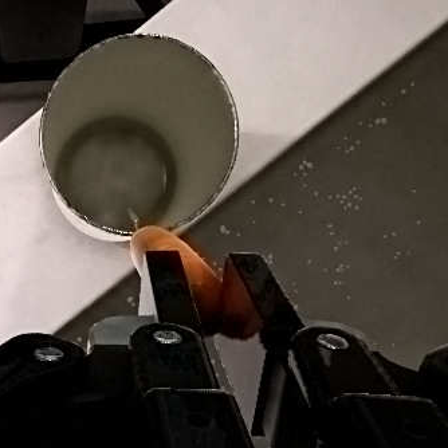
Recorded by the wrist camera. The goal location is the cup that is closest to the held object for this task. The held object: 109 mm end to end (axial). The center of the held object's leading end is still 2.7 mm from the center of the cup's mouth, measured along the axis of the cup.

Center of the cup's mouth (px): [138, 135]
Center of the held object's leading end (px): [137, 228]
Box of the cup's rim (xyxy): [44, 37, 234, 232]
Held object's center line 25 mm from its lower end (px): [147, 241]
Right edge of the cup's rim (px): [235, 135]
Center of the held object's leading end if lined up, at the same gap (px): [139, 134]
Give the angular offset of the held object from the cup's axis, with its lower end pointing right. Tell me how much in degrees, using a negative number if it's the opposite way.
-1
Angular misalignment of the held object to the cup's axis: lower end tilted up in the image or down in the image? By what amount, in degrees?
14 degrees up
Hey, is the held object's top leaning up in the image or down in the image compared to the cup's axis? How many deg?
14 degrees down
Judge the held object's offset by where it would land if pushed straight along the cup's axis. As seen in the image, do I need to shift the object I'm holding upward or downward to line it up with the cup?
upward
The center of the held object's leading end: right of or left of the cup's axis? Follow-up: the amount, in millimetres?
0.3 mm left
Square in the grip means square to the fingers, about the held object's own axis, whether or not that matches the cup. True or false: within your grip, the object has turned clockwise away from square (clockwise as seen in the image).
False
